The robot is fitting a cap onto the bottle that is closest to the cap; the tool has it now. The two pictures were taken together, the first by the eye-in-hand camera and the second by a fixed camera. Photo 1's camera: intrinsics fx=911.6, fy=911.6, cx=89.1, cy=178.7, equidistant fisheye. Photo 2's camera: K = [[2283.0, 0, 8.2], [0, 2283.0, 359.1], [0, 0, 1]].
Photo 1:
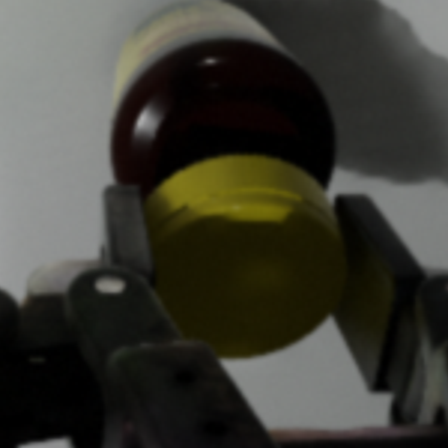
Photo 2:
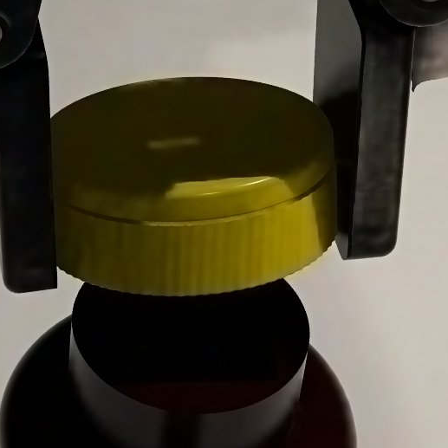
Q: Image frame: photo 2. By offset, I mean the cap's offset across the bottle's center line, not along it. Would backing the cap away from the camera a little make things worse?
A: Yes
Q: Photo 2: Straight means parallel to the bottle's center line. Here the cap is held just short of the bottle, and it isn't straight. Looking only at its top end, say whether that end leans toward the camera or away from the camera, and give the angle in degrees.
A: Away from the camera, 18.1°
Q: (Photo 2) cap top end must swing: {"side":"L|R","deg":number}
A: {"side":"R","deg":8.3}
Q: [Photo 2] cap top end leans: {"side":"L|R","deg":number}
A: {"side":"L","deg":8.3}
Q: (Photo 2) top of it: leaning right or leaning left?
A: left
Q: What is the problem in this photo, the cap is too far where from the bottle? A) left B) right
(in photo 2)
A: A
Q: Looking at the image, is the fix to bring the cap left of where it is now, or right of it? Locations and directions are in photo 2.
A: The fix is to bring it right.
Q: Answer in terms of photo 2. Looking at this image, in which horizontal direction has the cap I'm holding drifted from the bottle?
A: To the left.
